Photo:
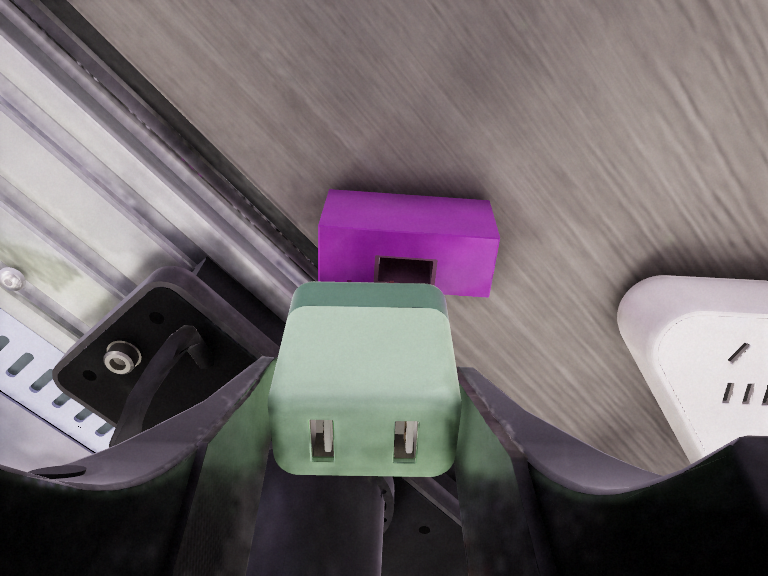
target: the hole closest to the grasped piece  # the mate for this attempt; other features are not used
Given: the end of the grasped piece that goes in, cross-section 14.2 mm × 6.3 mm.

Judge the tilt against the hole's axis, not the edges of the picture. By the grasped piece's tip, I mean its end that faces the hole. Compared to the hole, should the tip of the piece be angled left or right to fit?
Right.
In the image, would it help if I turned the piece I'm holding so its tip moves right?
Yes
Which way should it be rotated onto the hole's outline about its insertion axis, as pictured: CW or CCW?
CW
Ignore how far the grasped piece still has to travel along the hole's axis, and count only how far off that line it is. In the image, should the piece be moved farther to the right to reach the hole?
Yes
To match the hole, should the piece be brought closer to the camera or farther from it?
Closer
